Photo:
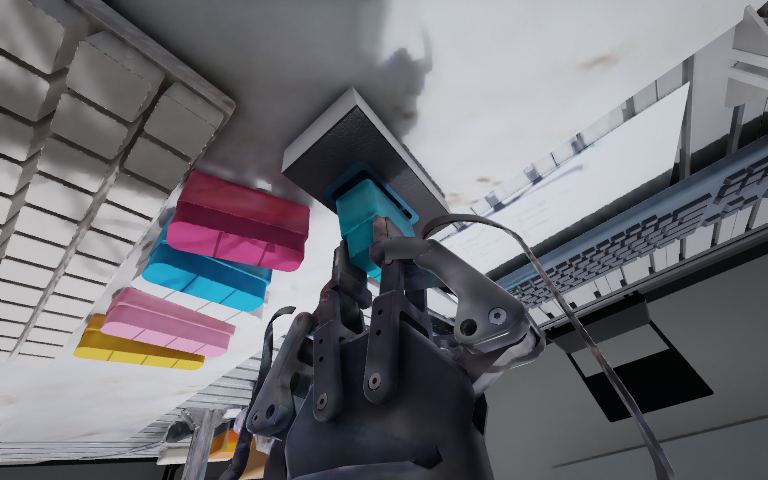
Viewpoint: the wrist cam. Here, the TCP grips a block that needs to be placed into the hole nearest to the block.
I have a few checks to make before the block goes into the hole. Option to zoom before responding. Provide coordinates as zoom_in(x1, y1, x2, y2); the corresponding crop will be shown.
zoom_in(310, 110, 470, 270)
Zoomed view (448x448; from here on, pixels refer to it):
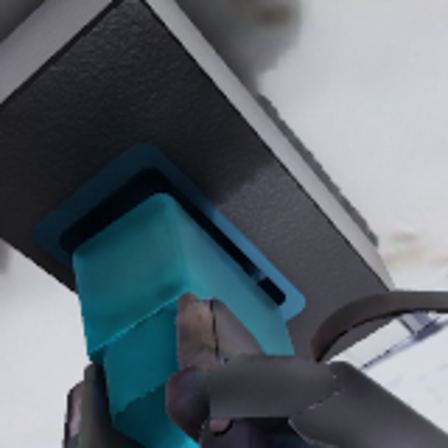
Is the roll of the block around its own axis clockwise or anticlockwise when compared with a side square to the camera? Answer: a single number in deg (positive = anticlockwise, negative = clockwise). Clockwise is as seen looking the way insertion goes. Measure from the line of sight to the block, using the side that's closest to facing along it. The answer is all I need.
26
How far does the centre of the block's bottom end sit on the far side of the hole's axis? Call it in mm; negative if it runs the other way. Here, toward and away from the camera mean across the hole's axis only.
-0.6
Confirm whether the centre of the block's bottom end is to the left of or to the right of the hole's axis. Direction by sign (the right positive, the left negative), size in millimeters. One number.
0.5
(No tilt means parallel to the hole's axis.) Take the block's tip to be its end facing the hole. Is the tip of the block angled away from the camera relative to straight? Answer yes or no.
no
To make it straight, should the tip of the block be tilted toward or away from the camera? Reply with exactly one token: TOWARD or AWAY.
AWAY
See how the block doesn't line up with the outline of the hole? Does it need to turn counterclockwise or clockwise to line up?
counterclockwise
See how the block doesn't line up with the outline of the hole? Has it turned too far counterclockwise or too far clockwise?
clockwise
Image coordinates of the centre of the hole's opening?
(179, 272)
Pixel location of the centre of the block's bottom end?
(183, 285)
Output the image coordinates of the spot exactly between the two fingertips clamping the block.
(166, 365)
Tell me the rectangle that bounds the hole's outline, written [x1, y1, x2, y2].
[52, 161, 290, 358]
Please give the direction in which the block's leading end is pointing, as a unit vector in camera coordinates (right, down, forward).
[-0.19, -0.76, 0.62]
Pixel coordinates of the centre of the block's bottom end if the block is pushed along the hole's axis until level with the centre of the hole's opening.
(180, 270)
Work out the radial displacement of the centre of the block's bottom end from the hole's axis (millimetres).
0.8 mm
